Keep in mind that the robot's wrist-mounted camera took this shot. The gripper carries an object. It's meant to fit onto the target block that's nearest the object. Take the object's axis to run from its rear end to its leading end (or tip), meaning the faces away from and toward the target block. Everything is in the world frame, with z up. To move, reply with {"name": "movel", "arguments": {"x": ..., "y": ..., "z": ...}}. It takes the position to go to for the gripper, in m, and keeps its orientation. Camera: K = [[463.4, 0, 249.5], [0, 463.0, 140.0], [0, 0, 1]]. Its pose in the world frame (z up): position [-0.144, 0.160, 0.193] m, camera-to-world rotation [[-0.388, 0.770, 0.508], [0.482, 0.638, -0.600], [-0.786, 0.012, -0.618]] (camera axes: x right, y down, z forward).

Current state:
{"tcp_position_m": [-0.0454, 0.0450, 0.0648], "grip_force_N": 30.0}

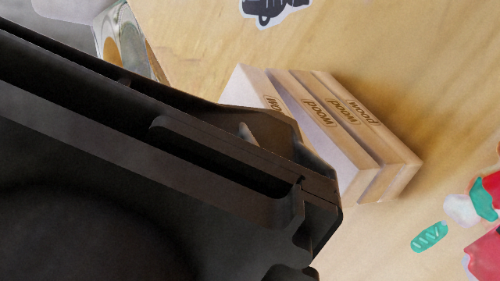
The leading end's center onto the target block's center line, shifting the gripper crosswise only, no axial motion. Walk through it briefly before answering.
Now at [-0.0454, 0.0450, 0.0648]
Move by [-0.0004, -0.0002, 0.0000]
x: -0.0454 - 0.0004 = -0.0458
y: 0.0450 - 0.0002 = 0.0448
z: 0.0648 + 0.0000 = 0.0648
=> {"name": "movel", "arguments": {"x": -0.0458, "y": 0.0448, "z": 0.0648}}
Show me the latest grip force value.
30.0 N
